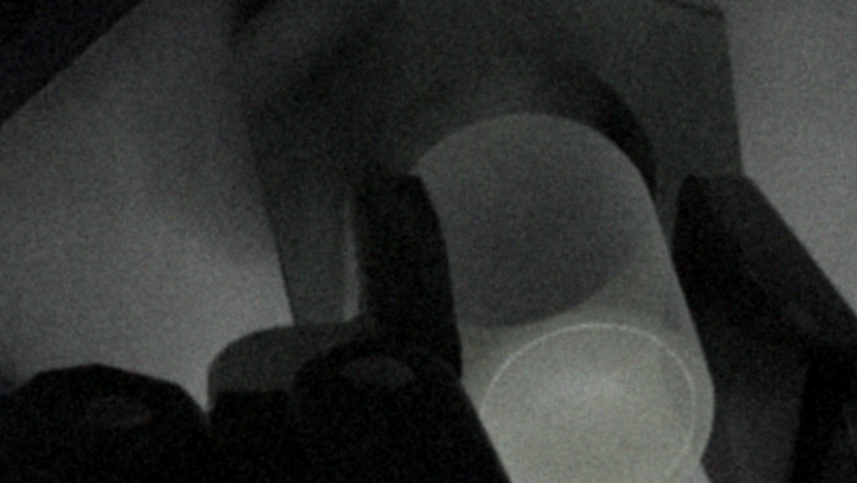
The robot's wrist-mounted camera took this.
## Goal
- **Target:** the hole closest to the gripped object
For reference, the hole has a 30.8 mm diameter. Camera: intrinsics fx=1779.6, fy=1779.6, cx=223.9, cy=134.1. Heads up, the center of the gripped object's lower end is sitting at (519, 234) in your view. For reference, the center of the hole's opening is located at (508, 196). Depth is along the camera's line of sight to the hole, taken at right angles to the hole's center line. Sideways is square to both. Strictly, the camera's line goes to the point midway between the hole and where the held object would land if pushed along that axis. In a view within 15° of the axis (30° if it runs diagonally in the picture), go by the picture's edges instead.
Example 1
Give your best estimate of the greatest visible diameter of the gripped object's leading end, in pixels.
268 px
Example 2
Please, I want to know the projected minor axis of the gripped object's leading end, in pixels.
234 px
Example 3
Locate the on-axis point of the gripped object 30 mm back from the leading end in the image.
(572, 390)
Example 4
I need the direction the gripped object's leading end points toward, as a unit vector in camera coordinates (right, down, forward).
[0.00, -0.39, 0.92]
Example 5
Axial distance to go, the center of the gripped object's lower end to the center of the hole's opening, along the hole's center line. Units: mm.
4.7 mm
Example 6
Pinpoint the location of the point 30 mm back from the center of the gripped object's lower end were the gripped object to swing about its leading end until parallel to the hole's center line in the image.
(595, 387)
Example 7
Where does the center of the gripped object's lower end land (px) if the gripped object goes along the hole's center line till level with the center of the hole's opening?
(509, 214)
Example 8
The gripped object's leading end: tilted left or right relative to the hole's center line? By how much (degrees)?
right, 3°
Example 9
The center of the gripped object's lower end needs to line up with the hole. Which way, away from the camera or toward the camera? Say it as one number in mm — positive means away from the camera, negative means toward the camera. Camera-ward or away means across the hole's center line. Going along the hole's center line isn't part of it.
-2.0
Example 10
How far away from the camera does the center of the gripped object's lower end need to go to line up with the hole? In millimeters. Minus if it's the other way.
-2.0
